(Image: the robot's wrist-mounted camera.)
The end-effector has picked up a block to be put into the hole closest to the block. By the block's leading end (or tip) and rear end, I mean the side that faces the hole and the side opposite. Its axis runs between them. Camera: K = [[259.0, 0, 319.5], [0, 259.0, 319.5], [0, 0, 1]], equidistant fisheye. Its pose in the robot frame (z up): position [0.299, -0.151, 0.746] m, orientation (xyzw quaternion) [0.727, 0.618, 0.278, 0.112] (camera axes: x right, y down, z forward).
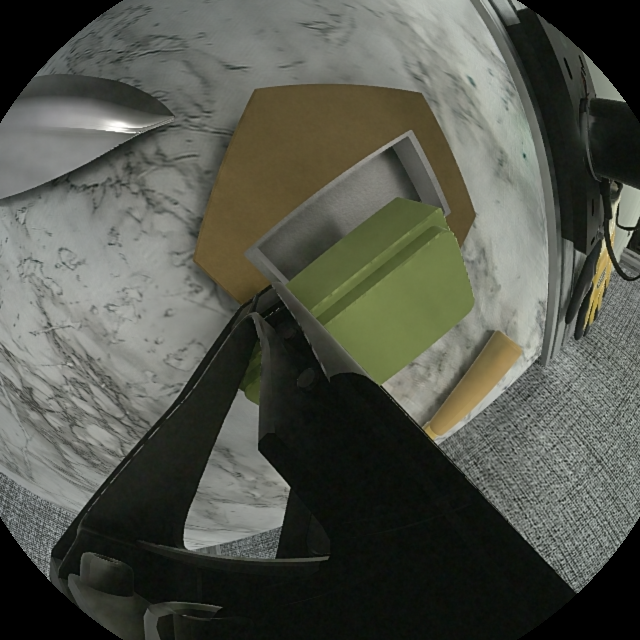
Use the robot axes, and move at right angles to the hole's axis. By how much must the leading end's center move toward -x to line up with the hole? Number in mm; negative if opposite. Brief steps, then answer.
Move to the right ≈ 11.7 mm, along [0.09, 1.00, 0.00]
Move toward the bottom of the picture ≈ -20.0 mm, along [1.00, -0.09, 0.00]
x: 11.7 × 0.09 + -20.0 × 1.0 = -18.9 mm
Answer: 18.9

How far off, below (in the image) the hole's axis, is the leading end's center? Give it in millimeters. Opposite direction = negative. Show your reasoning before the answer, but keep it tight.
Leading end at (340, 302), hole at (361, 225)
Gap along the axis ≈ 14.0 mm
Pushed straight in, it lands at (327, 283)
Its miss has a component of 56.4 px toward the bottom of the picture
Scale that way ≈ 2.82 px/mm
Offset = 56.4 / 2.82 = 20.0 mm
Answer: 20.0

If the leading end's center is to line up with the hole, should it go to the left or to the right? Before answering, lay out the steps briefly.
Leading end at (340, 302), hole at (361, 225)
Gap along the axis ≈ 14.0 mm
Pushed straight in, it lands at (327, 283)
Its miss has a component of 32.8 px to the left
Scale that way ≈ 2.8 px/mm
Offset = 32.8 / 2.8 = 11.7 mm
Answer: Right

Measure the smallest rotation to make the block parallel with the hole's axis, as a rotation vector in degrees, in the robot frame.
[0, -1, 0]

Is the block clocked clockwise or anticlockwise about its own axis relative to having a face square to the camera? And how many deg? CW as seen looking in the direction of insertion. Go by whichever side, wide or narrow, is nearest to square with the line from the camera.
Anticlockwise, 3°

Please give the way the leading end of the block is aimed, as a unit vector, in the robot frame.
[-0.01, 0.00, -1.00]

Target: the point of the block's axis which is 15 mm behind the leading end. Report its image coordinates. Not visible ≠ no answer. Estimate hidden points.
(360, 329)

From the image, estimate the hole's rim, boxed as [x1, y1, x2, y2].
[252, 135, 445, 316]

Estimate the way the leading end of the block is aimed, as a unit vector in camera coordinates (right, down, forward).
[-0.27, -0.51, 0.81]

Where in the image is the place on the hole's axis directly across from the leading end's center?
(381, 235)
